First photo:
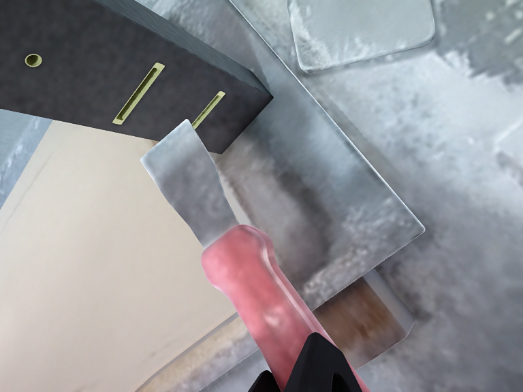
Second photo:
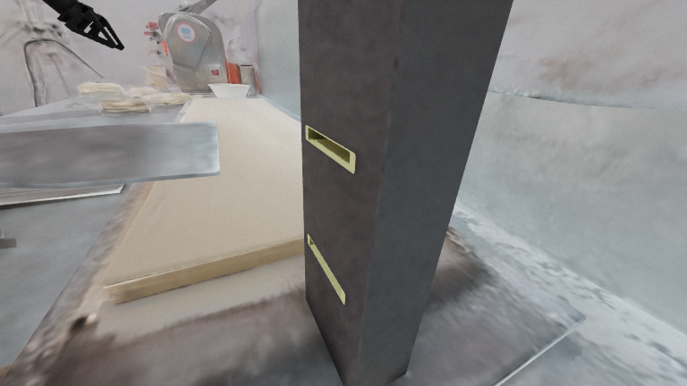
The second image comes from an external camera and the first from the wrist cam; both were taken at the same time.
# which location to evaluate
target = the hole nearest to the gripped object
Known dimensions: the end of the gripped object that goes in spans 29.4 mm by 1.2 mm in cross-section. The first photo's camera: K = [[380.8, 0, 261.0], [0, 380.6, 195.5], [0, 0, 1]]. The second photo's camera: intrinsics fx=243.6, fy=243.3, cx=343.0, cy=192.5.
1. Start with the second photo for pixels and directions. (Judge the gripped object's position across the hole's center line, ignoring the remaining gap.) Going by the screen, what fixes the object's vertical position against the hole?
Bring it lower

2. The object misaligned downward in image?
No

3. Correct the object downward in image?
Yes
